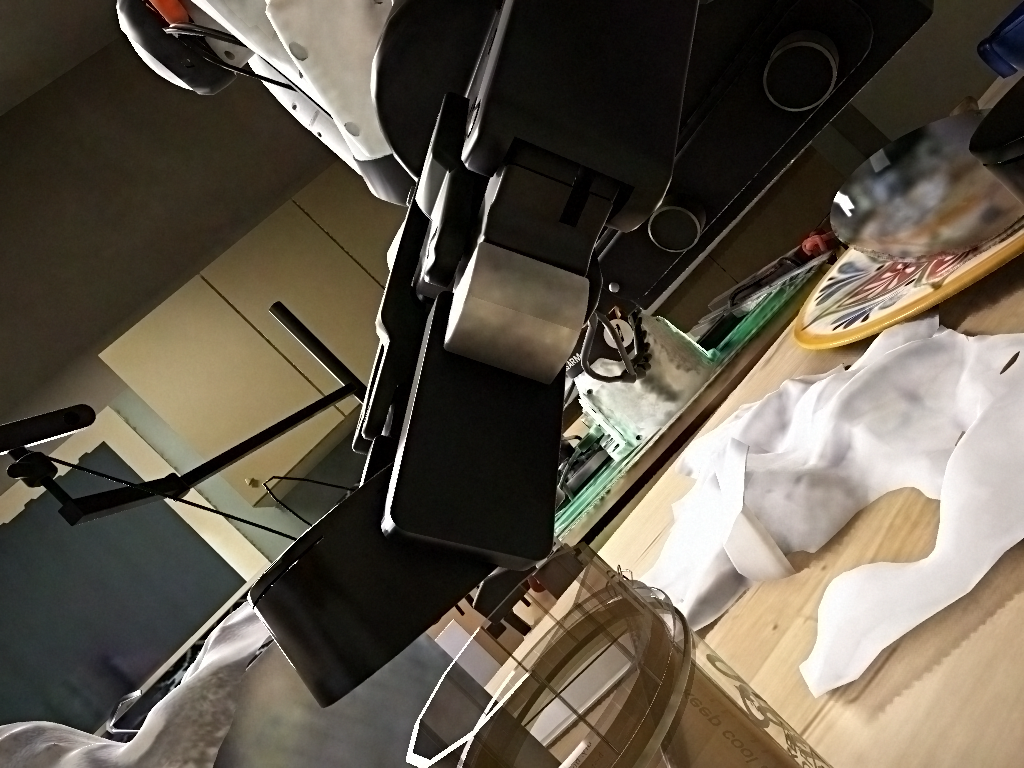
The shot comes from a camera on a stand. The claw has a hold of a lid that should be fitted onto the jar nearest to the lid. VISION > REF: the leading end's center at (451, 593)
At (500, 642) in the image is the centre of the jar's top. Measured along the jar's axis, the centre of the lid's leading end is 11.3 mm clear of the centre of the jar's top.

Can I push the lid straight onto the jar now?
Not yet. Tilt the lid's tail end 8 deg down in the image and 4 deg closer to the camera, pivoting on its leading end. Then guide it straight on.
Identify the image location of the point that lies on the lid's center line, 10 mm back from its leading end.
(414, 545)
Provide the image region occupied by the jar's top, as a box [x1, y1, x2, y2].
[406, 542, 592, 766]
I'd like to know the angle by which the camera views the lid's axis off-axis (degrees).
87
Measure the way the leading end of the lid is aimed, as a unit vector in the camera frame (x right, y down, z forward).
[0.64, 0.76, -0.13]
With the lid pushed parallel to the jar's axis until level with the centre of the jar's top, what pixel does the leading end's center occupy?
(500, 641)
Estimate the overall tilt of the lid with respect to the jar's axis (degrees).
9
